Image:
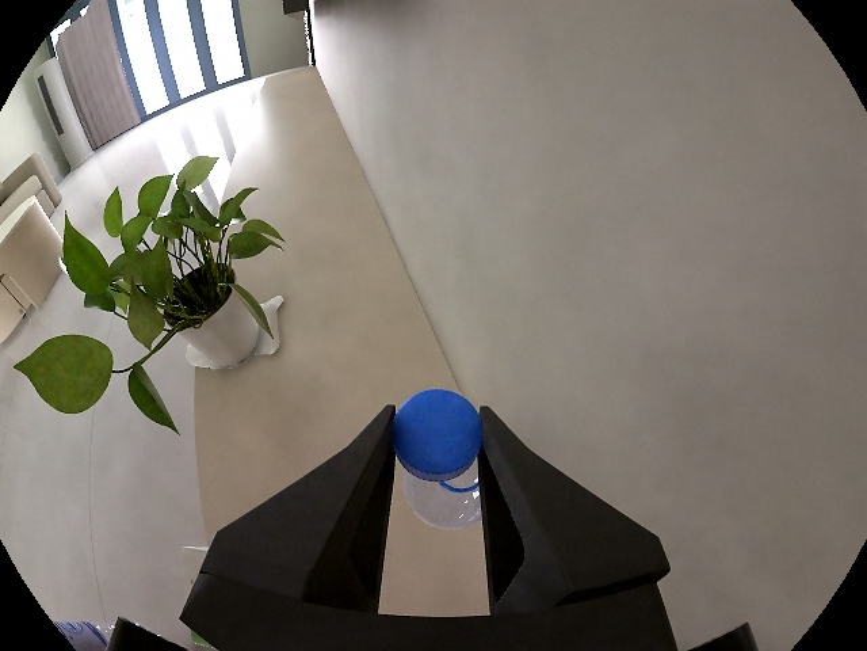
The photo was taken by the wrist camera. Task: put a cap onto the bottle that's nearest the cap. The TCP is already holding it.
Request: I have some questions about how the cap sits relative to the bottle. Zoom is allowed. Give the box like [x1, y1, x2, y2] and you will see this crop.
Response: [350, 340, 550, 540]
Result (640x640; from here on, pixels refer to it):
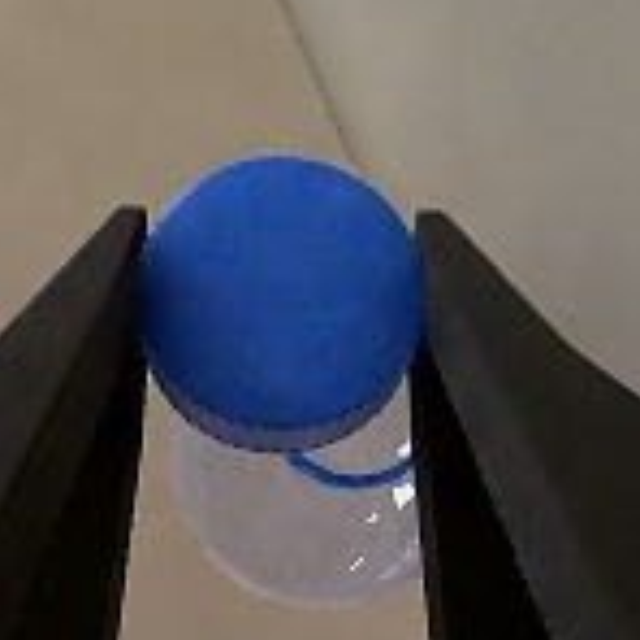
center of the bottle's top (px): (363, 385)
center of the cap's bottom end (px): (278, 320)
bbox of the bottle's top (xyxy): [280, 307, 446, 465]
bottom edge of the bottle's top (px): (366, 466)
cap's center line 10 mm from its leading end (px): (280, 293)
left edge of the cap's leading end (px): (140, 317)
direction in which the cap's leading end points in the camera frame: [-0.01, 0.58, 0.82]
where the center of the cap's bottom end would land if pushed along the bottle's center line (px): (267, 409)
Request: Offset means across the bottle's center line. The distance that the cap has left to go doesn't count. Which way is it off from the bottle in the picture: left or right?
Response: Left
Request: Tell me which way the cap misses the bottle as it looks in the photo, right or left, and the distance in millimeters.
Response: Left, 14.9 millimeters
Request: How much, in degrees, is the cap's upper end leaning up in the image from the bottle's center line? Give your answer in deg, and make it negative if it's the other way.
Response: 0
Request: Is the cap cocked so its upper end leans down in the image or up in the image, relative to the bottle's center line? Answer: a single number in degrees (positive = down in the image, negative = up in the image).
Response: 0
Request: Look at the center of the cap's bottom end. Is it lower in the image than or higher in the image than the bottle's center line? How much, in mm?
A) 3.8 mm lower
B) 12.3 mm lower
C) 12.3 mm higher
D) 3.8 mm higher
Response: A
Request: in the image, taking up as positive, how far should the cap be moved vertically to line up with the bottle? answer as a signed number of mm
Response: +3.8 mm
